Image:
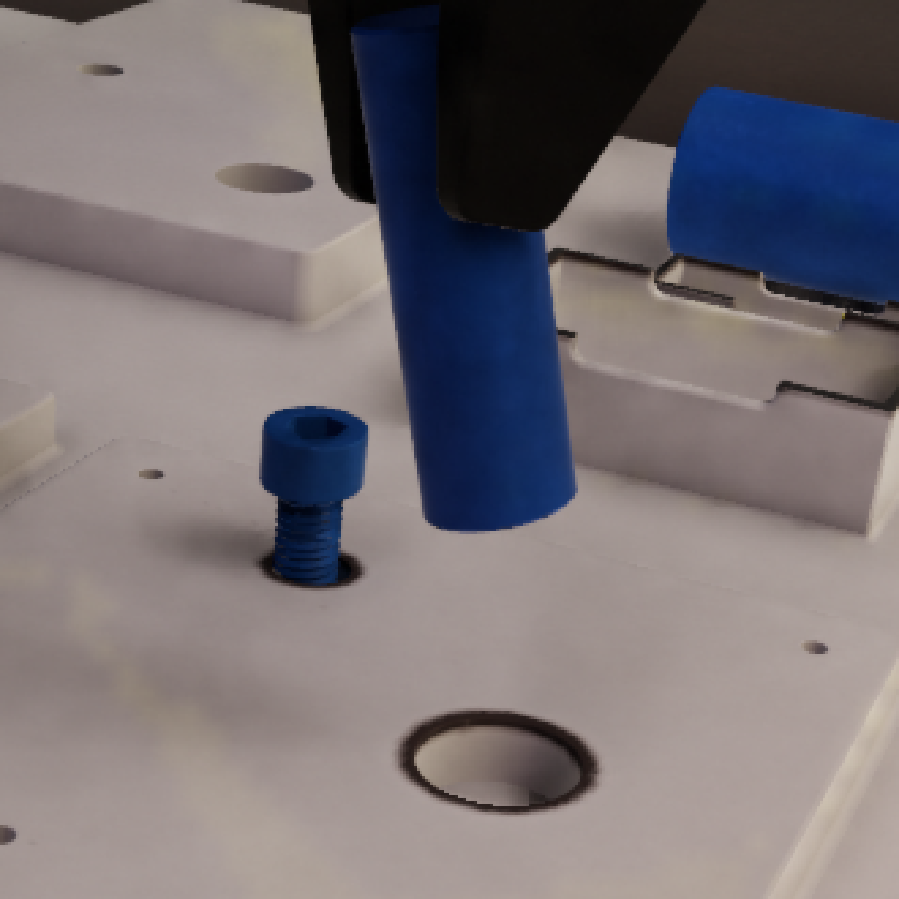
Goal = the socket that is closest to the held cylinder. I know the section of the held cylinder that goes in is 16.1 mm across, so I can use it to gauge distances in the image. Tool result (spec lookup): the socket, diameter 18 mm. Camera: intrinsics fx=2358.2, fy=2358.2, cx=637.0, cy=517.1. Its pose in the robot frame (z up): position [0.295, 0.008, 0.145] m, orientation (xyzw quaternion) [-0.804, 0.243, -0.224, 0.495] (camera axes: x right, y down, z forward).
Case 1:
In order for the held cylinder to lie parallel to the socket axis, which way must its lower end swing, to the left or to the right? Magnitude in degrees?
13° left

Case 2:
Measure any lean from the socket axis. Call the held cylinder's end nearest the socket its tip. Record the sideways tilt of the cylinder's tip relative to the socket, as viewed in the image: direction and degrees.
Right, 13°

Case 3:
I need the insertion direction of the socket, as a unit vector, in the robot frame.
[0.00, 0.00, -1.00]

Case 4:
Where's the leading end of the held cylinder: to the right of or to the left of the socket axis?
left

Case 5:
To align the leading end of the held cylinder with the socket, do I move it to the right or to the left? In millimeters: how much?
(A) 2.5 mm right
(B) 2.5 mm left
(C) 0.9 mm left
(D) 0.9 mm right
A

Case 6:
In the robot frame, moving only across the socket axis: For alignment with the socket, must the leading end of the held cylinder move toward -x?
no

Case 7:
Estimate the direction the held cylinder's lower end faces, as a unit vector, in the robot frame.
[0.13, -0.21, -0.97]

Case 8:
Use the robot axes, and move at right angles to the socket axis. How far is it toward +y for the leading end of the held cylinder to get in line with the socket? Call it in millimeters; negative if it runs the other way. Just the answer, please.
+2.7

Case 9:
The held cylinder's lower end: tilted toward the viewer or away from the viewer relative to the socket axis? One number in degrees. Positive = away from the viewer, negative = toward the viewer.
-5

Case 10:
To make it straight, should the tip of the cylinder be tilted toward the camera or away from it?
The tip should be tilted 5° away from the camera.

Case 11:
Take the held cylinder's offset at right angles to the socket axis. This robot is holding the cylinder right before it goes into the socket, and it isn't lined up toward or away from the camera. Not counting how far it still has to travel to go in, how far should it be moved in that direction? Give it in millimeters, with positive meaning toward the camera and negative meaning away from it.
-5.4 mm

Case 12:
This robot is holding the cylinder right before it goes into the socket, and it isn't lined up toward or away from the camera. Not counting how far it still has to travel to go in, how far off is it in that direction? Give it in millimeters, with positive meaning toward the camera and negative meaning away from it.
+5.4 mm
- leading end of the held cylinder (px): (501, 508)
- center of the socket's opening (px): (498, 760)
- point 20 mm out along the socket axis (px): (516, 594)
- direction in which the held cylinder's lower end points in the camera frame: [0.11, 0.94, 0.33]
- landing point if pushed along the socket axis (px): (472, 783)
